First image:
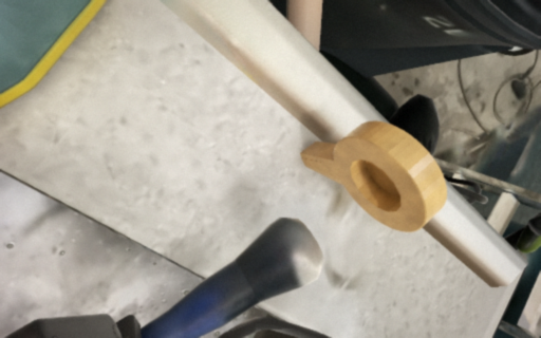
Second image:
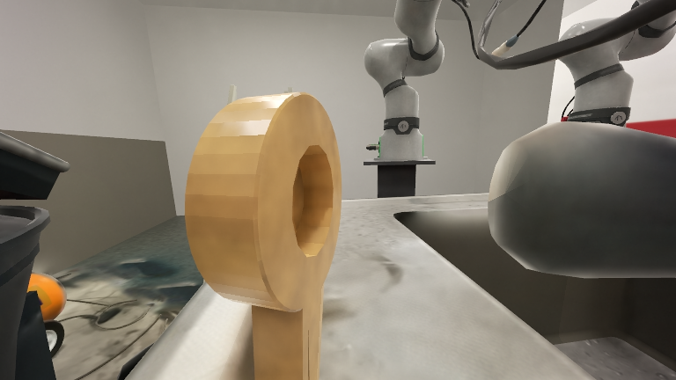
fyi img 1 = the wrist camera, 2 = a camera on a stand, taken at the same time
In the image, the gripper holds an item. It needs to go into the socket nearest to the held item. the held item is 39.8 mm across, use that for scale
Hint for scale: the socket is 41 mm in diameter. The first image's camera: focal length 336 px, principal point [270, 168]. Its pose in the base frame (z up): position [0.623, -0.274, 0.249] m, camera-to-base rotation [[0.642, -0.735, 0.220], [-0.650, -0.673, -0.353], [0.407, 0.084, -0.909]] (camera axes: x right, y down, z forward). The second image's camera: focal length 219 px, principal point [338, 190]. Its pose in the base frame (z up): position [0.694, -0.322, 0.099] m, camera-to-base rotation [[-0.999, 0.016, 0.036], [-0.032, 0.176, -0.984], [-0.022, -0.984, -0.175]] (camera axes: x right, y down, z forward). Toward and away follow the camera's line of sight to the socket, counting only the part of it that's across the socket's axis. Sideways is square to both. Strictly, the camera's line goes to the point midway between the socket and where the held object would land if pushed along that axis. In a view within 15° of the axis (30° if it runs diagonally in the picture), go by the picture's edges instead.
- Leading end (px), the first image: [308, 240]
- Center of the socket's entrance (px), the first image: [374, 186]
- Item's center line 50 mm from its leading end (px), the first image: [232, 289]
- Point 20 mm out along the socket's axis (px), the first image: [352, 204]
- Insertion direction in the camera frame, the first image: [0.77, -0.56, 0.30]
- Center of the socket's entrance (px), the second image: [317, 200]
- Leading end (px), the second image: [504, 193]
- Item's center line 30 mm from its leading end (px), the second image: [655, 208]
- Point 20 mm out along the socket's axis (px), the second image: [371, 202]
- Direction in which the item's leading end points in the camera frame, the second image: [-0.93, -0.12, 0.34]
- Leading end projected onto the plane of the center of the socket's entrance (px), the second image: [313, 188]
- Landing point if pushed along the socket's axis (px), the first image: [377, 182]

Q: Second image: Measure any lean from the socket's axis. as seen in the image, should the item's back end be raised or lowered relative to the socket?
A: it should be raised.

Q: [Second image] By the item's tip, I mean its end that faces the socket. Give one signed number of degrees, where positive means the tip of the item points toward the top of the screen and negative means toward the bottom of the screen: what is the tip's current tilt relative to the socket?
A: 5.4

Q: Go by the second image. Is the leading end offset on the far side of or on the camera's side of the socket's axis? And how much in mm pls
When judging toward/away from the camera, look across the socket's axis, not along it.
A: Camera's side, 4.3 mm

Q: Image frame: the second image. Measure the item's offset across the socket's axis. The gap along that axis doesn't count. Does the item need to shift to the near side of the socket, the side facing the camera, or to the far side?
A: far

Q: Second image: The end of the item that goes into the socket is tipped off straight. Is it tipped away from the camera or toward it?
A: away

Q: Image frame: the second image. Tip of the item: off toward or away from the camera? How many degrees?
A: Away, 4.5°

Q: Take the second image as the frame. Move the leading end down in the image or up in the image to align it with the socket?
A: Down
